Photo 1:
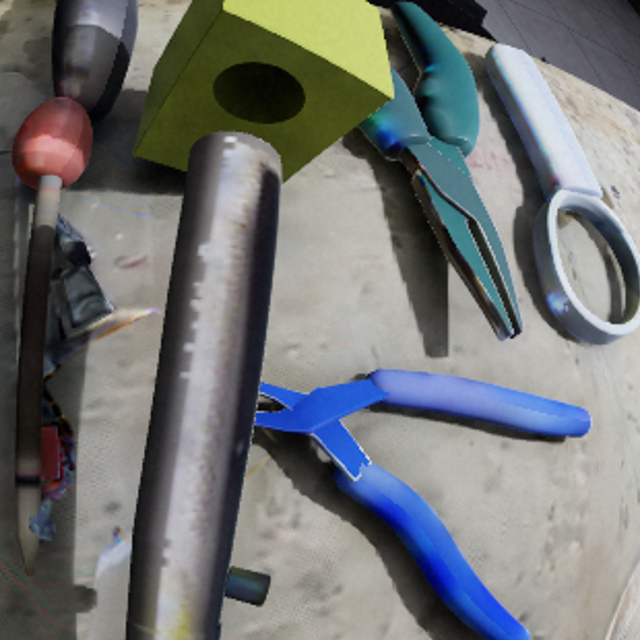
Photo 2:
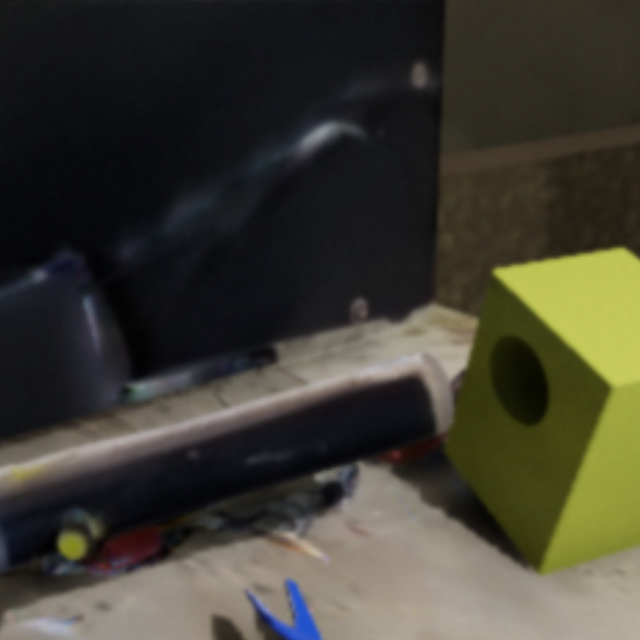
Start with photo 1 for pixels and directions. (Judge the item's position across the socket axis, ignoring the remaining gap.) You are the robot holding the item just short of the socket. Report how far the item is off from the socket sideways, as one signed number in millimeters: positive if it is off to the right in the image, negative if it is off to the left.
-3.6 mm
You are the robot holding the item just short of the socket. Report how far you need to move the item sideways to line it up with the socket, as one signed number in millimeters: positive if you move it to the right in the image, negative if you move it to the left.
+3.6 mm
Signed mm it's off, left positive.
3.6 mm
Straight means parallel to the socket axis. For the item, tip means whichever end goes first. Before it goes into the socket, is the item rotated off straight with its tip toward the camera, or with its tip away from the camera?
It's rotated with its tip toward the camera.
